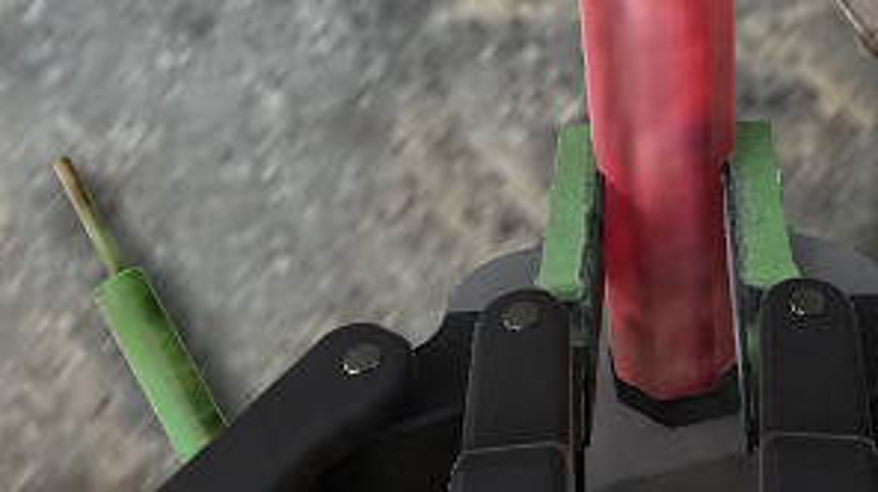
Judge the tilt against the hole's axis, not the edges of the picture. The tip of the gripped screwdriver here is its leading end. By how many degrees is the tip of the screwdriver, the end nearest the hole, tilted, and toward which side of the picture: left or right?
4° to the left
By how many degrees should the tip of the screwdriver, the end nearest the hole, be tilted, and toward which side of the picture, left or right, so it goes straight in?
4° to the right
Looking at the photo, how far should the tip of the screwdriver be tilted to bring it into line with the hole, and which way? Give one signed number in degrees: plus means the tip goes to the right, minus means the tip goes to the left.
4°
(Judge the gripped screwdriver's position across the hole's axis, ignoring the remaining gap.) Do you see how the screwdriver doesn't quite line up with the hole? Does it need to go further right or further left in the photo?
It needs to go further right.
